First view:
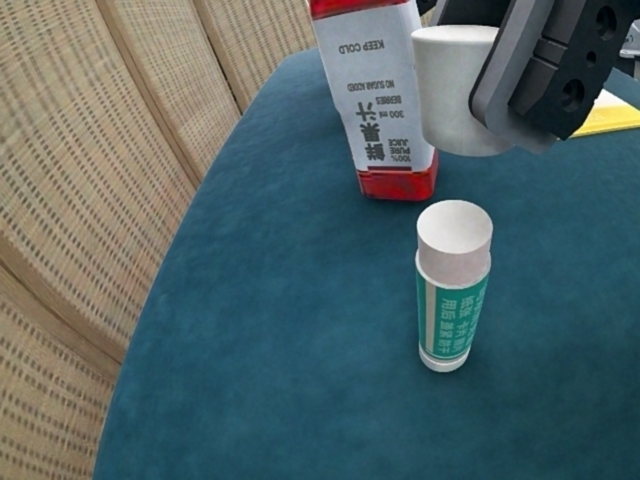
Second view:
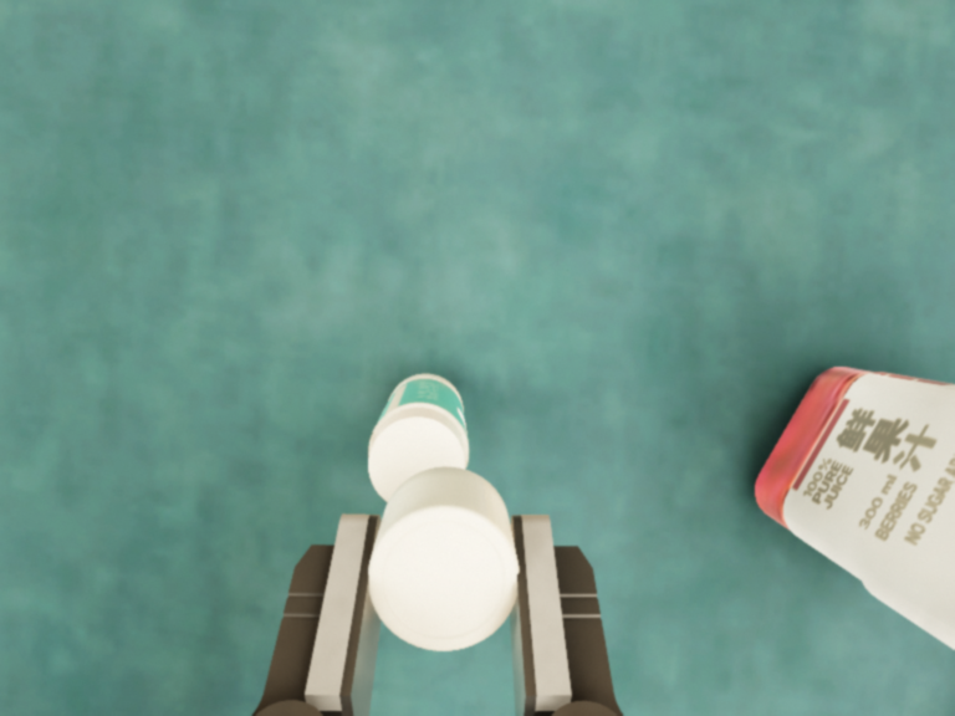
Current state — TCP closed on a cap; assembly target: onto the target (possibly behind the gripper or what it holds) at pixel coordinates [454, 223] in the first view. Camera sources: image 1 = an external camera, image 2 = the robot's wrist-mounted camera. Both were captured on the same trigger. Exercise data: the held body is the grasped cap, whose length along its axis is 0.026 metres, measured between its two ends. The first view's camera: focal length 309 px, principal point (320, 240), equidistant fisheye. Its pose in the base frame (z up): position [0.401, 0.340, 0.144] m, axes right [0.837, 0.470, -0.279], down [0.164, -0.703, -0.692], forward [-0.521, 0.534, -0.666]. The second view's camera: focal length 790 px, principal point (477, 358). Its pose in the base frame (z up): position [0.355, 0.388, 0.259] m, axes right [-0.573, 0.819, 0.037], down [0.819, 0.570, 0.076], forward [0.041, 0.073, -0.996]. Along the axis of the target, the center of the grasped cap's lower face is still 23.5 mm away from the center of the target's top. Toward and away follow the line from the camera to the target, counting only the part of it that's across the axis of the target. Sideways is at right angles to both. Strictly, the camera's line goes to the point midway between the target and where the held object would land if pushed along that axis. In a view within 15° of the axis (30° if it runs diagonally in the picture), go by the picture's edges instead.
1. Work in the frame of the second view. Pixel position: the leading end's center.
(445, 528)
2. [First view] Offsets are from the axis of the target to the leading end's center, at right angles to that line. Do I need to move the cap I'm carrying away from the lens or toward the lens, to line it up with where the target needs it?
I need to move it toward the lens.
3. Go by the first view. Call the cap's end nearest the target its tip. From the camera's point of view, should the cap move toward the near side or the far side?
Toward the near side.
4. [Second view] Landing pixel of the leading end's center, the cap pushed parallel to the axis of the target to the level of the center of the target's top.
(446, 498)
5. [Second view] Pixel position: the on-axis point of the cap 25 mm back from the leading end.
(443, 578)
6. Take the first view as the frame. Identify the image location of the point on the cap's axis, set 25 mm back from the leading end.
(466, 35)
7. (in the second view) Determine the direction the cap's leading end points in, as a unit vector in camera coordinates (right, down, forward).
[-0.03, -0.12, 0.99]
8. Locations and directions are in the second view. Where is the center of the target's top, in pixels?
(416, 464)
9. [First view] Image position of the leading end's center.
(469, 132)
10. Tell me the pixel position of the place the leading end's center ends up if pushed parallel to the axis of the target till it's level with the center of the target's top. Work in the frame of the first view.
(468, 203)
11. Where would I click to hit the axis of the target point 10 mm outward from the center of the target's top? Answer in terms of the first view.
(455, 195)
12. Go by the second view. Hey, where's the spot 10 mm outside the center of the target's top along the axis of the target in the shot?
(415, 474)
